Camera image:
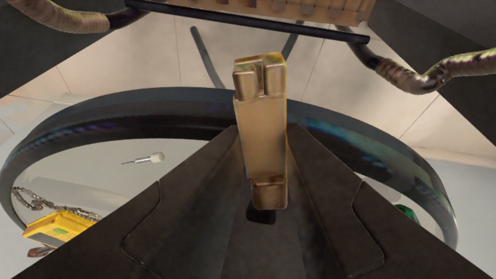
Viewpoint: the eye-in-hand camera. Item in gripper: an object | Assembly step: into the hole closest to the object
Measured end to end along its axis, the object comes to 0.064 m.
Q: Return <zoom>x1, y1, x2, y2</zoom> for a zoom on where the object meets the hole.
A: <zoom>130, 49, 360, 279</zoom>
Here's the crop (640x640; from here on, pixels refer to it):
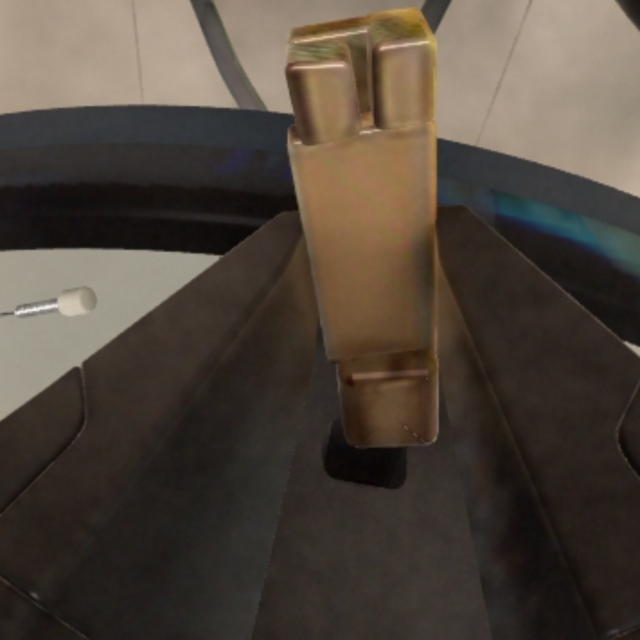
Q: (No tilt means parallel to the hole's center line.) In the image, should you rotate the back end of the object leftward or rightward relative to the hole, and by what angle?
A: Rightward, 13°
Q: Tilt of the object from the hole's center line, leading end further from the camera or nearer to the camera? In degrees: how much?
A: 1° nearer
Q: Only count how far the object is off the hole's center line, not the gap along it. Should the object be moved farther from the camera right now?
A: Yes
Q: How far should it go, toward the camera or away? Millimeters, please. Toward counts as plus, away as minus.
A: -9.8 mm
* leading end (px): (389, 421)
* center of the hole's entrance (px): (364, 451)
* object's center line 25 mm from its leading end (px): (380, 316)
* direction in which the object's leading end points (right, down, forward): [0.12, 0.76, 0.63]
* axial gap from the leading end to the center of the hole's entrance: 30.7 mm
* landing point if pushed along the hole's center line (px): (365, 499)
